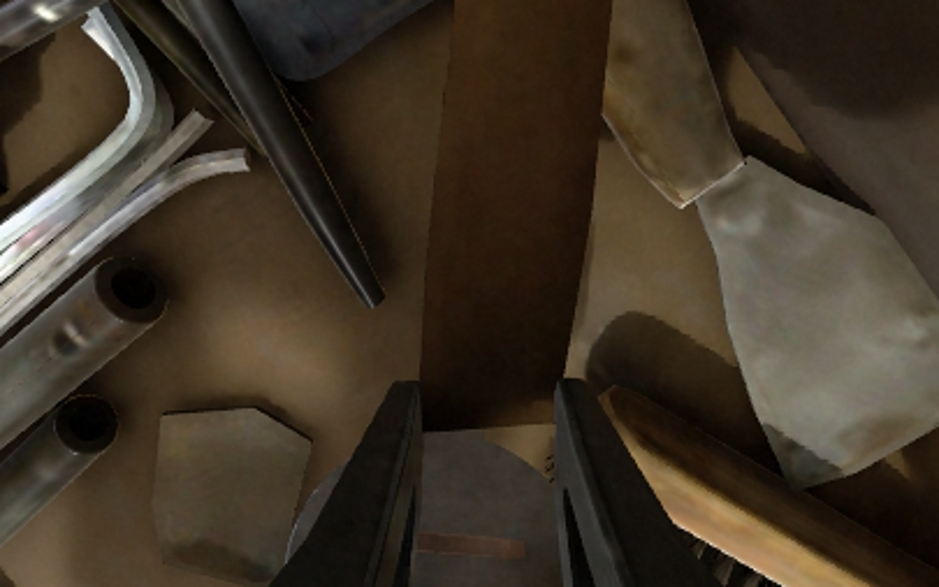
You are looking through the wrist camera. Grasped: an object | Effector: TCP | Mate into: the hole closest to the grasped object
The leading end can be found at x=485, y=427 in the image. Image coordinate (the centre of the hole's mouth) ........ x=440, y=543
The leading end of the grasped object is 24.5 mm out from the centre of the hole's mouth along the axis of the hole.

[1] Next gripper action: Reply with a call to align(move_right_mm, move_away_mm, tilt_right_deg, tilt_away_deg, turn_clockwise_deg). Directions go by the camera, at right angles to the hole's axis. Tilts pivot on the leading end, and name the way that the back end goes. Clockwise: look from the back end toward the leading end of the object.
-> align(-6.6, -1.9, 0, 15, 6)
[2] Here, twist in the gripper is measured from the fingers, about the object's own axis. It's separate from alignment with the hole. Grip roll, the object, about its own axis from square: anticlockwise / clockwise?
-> anticlockwise
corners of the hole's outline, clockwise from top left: x=372, y=529, x=509, y=539, x=511, y=557, x=368, y=546
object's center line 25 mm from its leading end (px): x=496, y=326
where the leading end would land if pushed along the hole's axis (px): x=476, y=538
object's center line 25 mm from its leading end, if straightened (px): x=496, y=300
